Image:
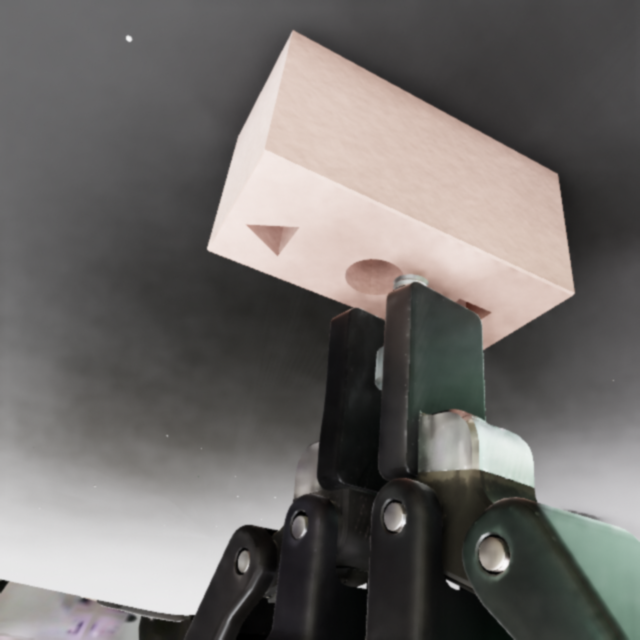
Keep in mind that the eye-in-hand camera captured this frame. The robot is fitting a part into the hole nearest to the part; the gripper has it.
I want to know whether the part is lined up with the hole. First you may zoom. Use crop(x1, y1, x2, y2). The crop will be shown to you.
crop(310, 170, 520, 380)
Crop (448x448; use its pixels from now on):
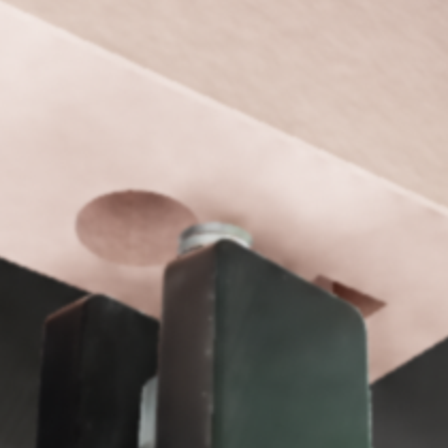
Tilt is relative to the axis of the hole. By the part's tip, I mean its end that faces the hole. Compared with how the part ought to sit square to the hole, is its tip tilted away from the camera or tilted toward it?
Toward it
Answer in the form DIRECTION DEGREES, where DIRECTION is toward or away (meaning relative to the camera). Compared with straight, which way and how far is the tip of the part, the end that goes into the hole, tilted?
toward 7
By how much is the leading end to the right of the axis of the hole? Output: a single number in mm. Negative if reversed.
8.1
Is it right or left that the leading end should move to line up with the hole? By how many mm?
8.1 mm left
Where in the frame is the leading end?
(215, 241)
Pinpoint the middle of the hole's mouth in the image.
(137, 230)
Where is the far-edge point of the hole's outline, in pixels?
(136, 266)
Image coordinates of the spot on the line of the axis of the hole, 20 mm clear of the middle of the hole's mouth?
(124, 395)
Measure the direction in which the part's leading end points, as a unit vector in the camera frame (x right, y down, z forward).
[0.11, -0.90, 0.43]
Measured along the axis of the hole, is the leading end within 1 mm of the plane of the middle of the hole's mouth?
yes
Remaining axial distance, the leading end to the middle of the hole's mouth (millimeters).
0.7 mm
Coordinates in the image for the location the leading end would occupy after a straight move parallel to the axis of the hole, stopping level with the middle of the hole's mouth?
(215, 236)
